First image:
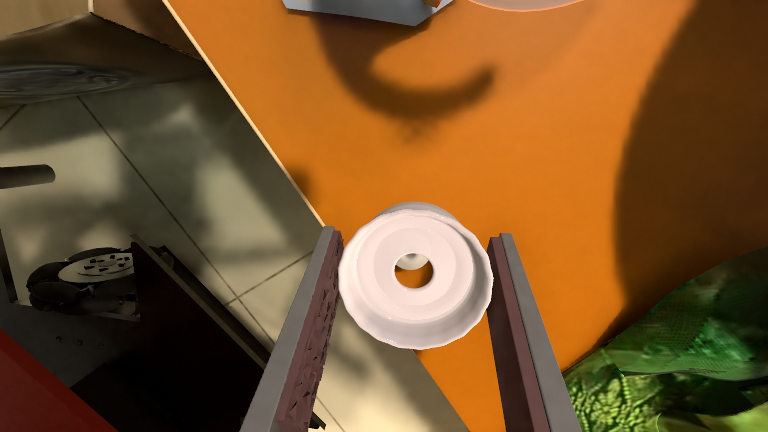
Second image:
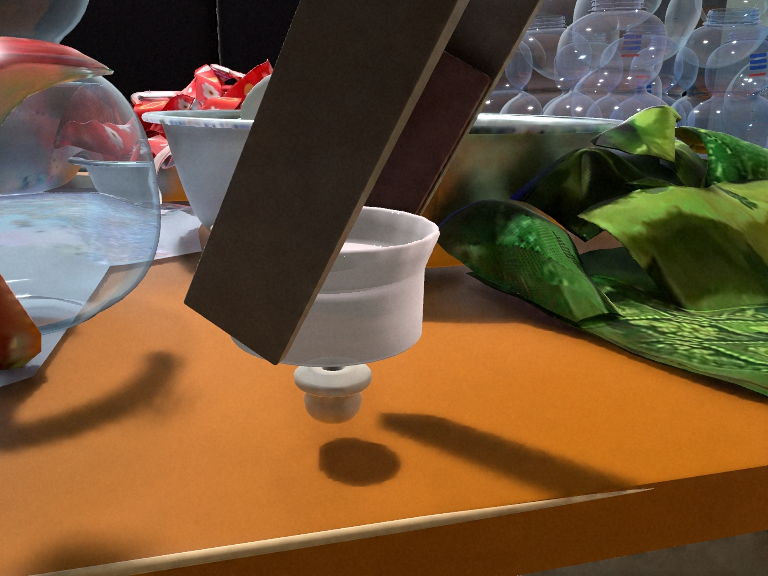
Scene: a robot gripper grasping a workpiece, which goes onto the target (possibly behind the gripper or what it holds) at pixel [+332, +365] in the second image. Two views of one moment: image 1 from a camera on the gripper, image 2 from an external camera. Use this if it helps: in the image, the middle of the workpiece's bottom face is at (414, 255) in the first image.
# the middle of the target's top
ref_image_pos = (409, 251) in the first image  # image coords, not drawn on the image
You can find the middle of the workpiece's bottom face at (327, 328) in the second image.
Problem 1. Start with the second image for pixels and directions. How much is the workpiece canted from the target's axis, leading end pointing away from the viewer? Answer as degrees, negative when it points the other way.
1

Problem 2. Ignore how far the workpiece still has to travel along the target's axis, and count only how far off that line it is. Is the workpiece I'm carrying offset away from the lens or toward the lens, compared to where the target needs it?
It's offset away from the lens.

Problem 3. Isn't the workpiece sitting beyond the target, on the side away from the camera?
Yes

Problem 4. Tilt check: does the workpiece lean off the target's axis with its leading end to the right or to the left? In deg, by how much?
0°

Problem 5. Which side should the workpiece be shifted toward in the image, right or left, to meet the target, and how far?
Right, 1.0 mm

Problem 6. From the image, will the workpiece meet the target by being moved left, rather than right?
No
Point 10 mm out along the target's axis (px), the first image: (409, 261)
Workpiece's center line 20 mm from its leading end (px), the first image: (413, 279)
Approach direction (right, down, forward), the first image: [0.10, -0.25, 0.96]
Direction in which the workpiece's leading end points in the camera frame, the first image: [0.11, -0.27, 0.96]
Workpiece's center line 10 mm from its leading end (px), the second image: (326, 284)
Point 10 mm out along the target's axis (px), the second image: (331, 322)
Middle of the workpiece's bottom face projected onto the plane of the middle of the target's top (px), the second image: (327, 361)
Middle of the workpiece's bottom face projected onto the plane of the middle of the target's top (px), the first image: (414, 247)

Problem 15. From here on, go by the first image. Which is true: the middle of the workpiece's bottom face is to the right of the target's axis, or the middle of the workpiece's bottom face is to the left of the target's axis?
Right

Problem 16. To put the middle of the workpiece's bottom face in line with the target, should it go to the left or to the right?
Left
